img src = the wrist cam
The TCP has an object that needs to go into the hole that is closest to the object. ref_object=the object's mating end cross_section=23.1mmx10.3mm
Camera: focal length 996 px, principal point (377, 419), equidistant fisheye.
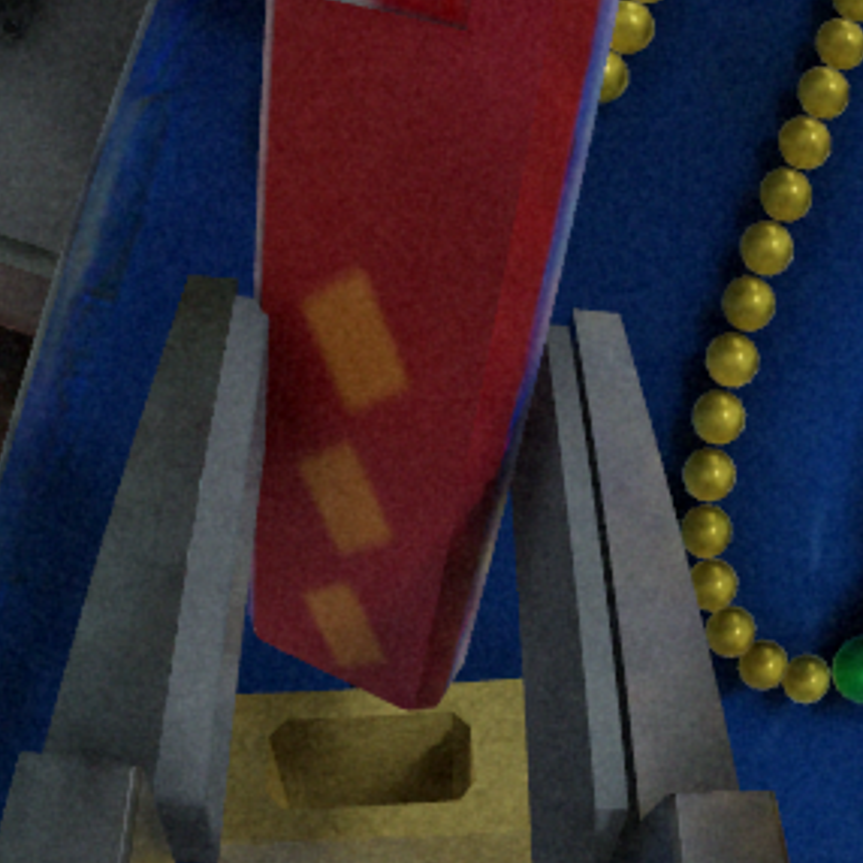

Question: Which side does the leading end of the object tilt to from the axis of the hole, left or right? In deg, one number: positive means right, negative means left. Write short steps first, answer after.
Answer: Leading end at (353, 653)
50 mm back along its center line: (406, 250)
If it were straight, that would be at (300, 248)
The difference has a component of 104.6 px right
At about 13.1 px/mm, that's 104.6 / 13.1 = 8.0 mm
Its rear end leans asin(8.0 / 50) = 9° that way, so its leading end points left
Final answer: -9
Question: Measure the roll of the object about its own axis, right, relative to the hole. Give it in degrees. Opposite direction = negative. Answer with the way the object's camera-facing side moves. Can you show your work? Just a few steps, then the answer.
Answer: Across its leading end, its midline runs from (266, 611) to (444, 695)
Matched to the hole, that would run from (251, 648) to (453, 656)
So it's rolled about 29° left
Final answer: -29
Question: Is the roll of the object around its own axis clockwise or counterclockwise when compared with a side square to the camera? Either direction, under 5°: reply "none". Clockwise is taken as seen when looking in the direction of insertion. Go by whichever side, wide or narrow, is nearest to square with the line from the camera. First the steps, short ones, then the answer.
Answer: Across its leading end, its midline runs from (266, 611) to (444, 695)
Square to the camera, that would run from (253, 639) to (453, 665)
So it's rolled about 22° clockwise
Final answer: Clockwise
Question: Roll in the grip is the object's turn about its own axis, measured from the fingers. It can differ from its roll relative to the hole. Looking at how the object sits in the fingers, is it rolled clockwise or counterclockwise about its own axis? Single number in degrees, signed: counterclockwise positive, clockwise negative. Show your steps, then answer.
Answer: Across its leading end, its midline runs from (266, 611) to (444, 695)
Square in the fingers, that would run from (252, 645) to (453, 659)
So it's rolled about 27° clockwise
Final answer: -27
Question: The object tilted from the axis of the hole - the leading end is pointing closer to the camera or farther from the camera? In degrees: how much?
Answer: 1° farther
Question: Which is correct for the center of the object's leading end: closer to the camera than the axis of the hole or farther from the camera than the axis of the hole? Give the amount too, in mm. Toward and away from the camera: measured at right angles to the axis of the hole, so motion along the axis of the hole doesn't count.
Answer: 0.6 mm closer
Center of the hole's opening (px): (369, 759)
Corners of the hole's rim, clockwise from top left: (269, 720), (468, 709), (477, 799), (264, 809)
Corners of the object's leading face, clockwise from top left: (288, 585), (461, 666), (425, 727), (244, 638)
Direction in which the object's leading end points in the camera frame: [-0.10, 0.77, 0.63]
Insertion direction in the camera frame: [0.07, 0.77, 0.63]
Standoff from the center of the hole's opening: 23.7 mm
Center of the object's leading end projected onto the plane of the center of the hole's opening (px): (368, 763)
